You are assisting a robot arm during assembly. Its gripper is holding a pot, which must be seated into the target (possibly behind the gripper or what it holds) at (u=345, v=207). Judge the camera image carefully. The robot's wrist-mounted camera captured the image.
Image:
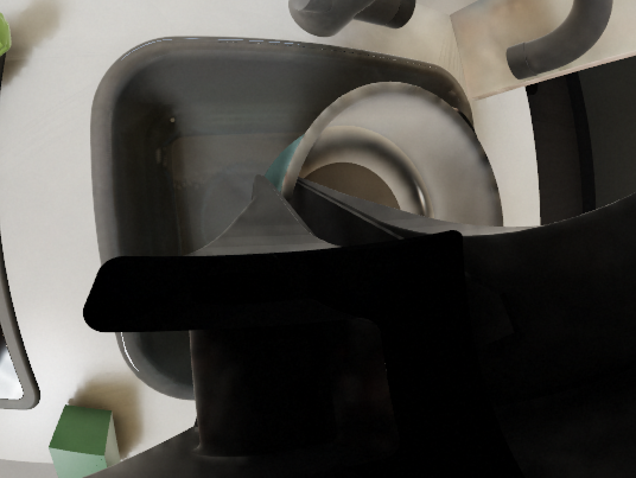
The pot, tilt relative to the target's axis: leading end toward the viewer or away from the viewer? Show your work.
Leading end at [349, 237]
10 mm back along its center line: [361, 238]
If it were straight, that would be at [360, 239]
The difference has a component of 0.8 px away from the viewer
At about 1.73 px/mm, that's 0.8 / 1.73 = 0.5 mm
Its tail end leans asin(0.5 / 10) = 3° that way, so its leading end points toward the viewer
=> Toward
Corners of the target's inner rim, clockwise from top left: [108, 49], [460, 76], [478, 299], [149, 402]
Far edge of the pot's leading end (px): [415, 241]
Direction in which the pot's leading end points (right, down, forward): [-0.44, 0.10, 0.89]
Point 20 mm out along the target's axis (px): [367, 207]
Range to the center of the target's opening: 16.8 cm
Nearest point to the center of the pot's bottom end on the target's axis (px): [349, 207]
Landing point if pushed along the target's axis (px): [344, 237]
